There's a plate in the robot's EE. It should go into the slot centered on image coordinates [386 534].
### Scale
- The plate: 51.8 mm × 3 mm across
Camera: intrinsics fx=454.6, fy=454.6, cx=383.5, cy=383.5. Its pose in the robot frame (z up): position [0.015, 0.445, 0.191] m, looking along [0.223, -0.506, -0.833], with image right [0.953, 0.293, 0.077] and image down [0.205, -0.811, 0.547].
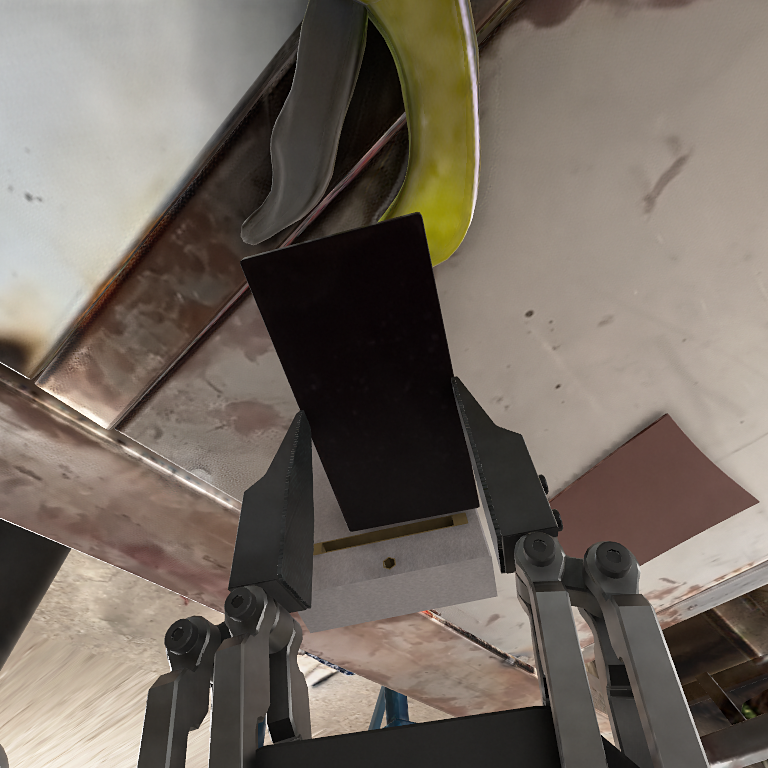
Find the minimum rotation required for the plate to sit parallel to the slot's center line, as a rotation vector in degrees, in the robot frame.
[4, 2, -1]
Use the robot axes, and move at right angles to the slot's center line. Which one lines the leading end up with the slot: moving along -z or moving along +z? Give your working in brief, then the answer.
Move right ≈ -12.1 mm, along [0.86, 0.49, -0.14]
Move farther from the camera ≈ 0.6 mm, along [-0.12, -0.07, -0.99]
z: -12.1 × -0.14 + 0.6 × -0.99 = 1.1 mm
Answer: +z
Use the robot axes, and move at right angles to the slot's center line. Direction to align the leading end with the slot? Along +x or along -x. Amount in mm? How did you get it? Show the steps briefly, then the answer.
Move right ≈ -12.1 mm, along [0.86, 0.49, -0.14]
Move farther from the camera ≈ 0.6 mm, along [-0.12, -0.07, -0.99]
x: -12.1 × 0.86 + 0.6 × -0.12 = -10.5 mm
Answer: -x, 10.5 mm
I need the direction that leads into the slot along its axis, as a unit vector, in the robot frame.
[0.50, -0.87, 0.00]
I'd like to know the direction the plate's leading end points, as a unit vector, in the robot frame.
[0.51, -0.86, 0.07]
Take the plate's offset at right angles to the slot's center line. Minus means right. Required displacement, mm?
12.1 mm
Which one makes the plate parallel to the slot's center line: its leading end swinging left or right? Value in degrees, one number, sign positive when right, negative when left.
0
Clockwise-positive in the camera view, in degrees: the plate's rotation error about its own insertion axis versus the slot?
2°
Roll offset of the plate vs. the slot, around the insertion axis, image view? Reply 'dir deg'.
cw 2
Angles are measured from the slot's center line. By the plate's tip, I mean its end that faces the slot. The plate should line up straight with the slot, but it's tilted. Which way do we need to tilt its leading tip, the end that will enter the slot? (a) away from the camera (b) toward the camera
a
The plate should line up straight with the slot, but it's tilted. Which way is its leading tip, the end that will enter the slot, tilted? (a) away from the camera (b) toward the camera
b
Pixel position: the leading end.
[413, 517]
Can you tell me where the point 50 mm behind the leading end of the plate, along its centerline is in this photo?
[382, 414]
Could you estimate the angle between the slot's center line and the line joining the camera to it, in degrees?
39°
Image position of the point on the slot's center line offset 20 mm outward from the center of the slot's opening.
[374, 500]
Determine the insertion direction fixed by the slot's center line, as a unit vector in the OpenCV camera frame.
[0.22, 0.81, 0.55]
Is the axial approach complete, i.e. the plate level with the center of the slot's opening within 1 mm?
no
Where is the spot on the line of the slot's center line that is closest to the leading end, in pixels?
[383, 526]
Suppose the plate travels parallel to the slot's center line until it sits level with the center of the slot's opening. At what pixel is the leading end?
[416, 525]
